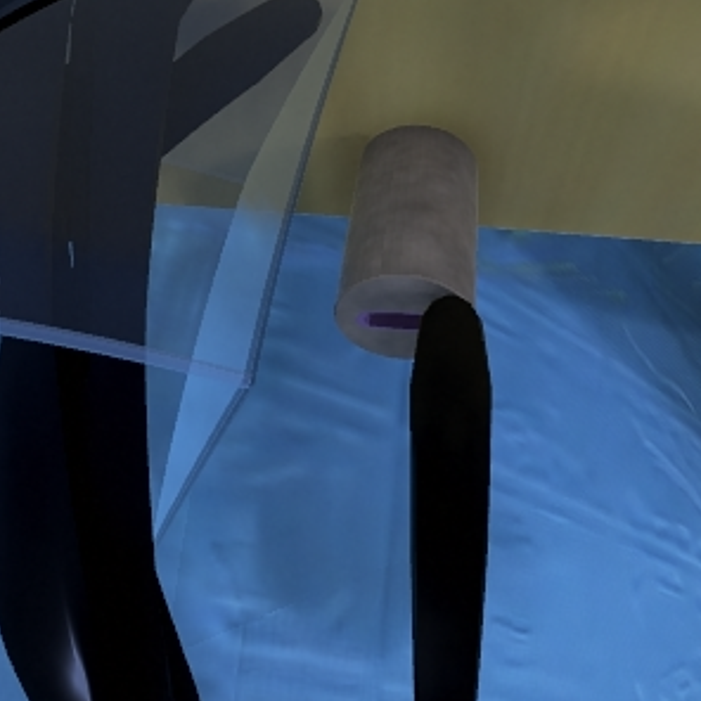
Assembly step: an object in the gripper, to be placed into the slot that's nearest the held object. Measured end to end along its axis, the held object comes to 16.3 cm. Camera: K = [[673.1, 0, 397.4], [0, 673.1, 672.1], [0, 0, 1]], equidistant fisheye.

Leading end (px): (452, 299)
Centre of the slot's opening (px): (404, 321)
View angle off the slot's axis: 52°
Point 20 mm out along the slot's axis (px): (396, 405)
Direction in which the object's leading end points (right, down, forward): [0.06, -0.99, 0.16]
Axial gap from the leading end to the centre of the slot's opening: 1.2 mm
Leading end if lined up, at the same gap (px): (403, 326)
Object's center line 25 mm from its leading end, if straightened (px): (446, 411)
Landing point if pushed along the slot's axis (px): (452, 294)

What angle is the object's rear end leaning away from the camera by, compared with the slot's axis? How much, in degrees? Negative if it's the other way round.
-1

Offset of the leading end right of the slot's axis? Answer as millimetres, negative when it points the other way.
8.8

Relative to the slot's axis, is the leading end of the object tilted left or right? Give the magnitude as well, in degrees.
0°

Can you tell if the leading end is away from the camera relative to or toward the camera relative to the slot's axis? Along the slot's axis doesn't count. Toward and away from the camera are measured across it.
Toward
